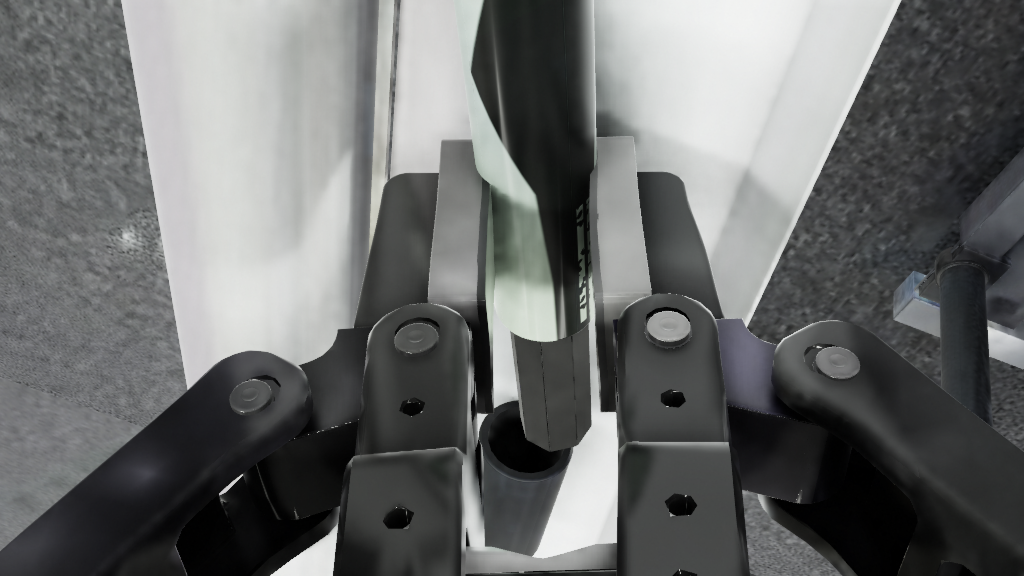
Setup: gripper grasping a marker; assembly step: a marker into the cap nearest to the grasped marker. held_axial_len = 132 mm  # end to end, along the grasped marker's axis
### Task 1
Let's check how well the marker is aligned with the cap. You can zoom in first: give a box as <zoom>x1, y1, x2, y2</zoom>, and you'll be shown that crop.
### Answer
<zoom>420, 250, 710, 540</zoom>
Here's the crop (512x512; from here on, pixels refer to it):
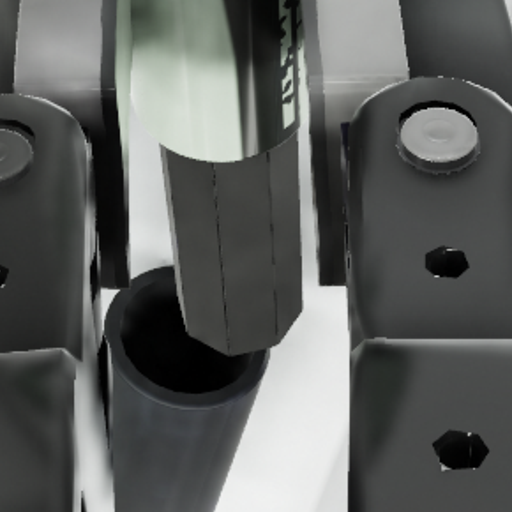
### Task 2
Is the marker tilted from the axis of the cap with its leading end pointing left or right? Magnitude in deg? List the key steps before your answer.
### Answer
Leading end at [240, 301]
30 mm back along its center line: [227, 133]
If it were straight, that would be at [290, 133]
The difference has a component of 60.4 px left
At about 10.31 px/mm, that's 60.4 / 10.31 = 5.9 mm
Its back end leans asin(5.9 / 30) = 11° that way, so its leading end points right
So: 11° right
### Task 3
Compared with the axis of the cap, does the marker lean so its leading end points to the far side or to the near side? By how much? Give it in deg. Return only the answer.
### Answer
3° to the far side
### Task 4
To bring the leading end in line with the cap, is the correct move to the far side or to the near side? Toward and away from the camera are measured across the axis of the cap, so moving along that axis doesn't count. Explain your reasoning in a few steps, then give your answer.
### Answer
Leading end at [240, 301], cap at [188, 333]
Gap along the axis ≈ 6.5 mm
Pushed straight in, it lands at [230, 333]
Its miss has a component of 11.6 px to the far side
Scale that way ≈ 7.57 px/mm
Offset = 11.6 / 7.57 = 1.5 mm
So: near side
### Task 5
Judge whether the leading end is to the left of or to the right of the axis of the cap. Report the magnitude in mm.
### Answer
4.5 mm right
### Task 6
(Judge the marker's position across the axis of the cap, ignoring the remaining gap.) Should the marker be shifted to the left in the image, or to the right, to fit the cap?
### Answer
It should be shifted to the left.
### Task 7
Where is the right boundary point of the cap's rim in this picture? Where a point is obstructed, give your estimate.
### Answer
[254, 353]
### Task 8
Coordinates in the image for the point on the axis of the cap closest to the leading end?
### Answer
[196, 301]
